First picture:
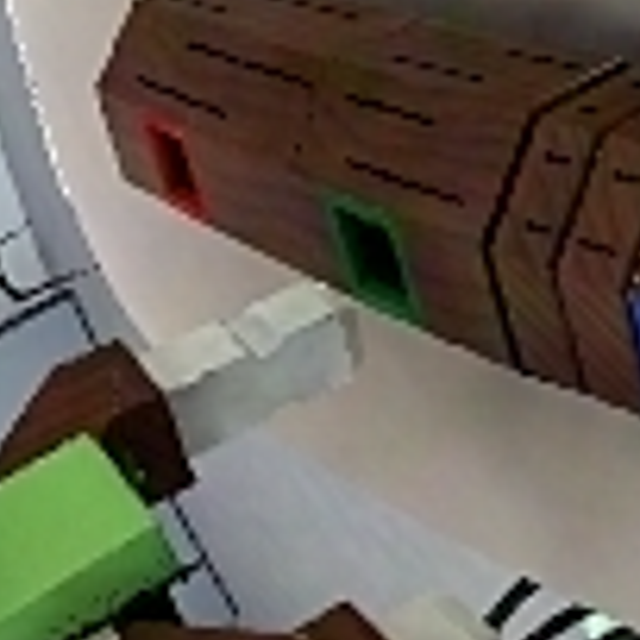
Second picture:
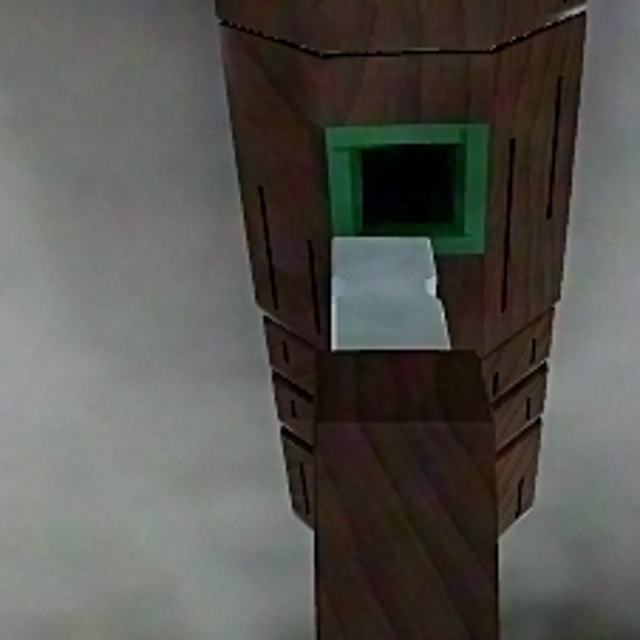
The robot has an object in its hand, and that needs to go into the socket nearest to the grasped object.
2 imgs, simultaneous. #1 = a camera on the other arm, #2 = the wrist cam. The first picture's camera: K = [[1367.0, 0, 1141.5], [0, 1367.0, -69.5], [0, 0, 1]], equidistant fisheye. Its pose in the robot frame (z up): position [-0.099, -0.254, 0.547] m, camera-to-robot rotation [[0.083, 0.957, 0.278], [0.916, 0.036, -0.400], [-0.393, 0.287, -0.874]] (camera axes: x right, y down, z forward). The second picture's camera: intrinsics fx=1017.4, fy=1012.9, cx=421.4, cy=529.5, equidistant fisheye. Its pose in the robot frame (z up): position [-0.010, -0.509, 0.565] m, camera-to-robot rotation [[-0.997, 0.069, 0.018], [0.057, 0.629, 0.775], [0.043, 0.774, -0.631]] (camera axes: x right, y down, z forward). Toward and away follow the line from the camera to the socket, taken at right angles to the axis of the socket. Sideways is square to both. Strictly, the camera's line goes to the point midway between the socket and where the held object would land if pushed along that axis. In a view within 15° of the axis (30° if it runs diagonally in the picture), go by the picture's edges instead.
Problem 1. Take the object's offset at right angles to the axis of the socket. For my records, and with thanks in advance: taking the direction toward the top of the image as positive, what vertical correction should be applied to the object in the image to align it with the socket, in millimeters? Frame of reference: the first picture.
+6.1 mm
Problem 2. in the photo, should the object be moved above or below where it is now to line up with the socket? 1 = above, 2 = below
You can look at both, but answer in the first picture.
1
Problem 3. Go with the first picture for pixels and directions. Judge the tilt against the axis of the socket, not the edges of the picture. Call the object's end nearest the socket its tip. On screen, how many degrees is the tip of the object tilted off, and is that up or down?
6°, down
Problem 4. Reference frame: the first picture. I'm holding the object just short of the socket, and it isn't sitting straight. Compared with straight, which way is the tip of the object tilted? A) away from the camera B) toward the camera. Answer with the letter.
B
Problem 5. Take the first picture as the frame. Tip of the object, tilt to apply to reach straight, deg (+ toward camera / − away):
-6°
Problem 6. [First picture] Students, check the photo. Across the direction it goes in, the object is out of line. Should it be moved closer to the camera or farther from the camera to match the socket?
Farther
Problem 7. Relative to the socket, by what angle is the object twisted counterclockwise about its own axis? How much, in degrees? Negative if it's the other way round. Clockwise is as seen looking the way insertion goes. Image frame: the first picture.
-4
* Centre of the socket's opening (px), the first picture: (372, 259)
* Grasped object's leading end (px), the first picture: (347, 321)
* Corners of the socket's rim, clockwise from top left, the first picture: (336, 209), (386, 230), (410, 309), (359, 286)
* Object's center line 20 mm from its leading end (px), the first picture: (237, 372)
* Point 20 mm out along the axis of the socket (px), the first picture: (275, 317)
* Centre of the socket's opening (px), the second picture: (408, 192)
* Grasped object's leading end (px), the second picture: (378, 266)
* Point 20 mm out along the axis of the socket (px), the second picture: (413, 280)
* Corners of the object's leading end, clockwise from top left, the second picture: (339, 231), (419, 232), (415, 300), (338, 300)
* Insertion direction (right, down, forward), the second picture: [-0.04, -0.77, 0.63]
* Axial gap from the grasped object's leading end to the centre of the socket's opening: 10.4 mm
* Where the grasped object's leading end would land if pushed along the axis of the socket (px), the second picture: (377, 222)
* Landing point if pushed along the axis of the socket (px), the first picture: (396, 290)
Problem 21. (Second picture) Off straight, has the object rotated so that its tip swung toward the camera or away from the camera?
Away from the camera
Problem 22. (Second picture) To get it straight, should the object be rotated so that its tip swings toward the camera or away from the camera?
Toward the camera
